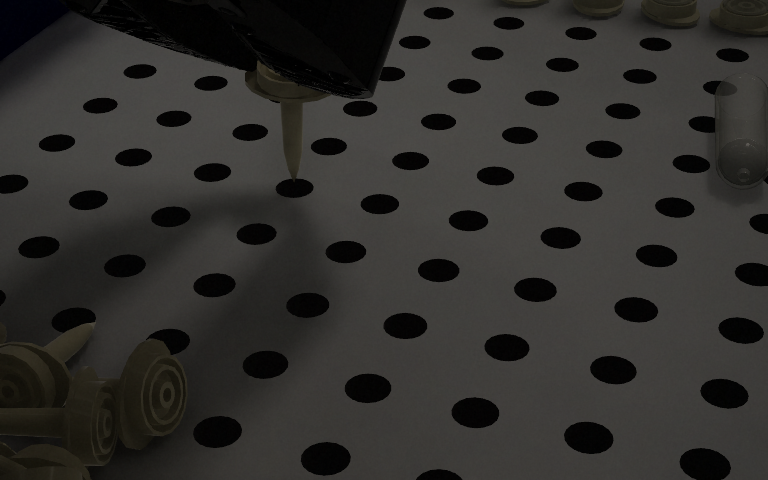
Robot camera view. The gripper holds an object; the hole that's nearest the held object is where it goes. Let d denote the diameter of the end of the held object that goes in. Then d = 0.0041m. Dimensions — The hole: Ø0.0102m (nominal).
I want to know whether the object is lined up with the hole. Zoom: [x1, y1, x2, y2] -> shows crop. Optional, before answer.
[200, 30, 380, 210]
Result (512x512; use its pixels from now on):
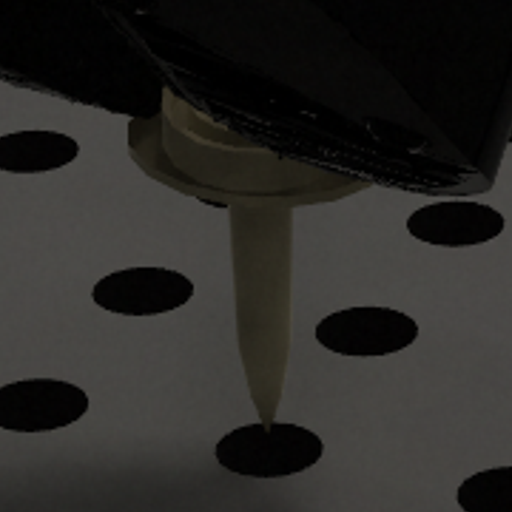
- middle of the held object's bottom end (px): [267, 434]
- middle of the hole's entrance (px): [269, 449]
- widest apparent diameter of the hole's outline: 107 px
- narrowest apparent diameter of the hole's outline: 55 px
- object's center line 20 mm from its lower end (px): [262, 263]
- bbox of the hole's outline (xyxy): [215, 422, 322, 477]
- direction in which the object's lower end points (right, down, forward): [-0.02, 0.76, 0.65]
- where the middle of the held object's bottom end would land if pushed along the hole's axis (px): [268, 447]
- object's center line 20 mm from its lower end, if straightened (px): [258, 246]
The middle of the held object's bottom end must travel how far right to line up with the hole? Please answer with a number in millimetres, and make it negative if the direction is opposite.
+0.1
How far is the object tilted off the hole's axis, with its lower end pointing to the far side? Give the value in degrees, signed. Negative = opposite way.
+8
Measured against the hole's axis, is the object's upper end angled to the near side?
yes
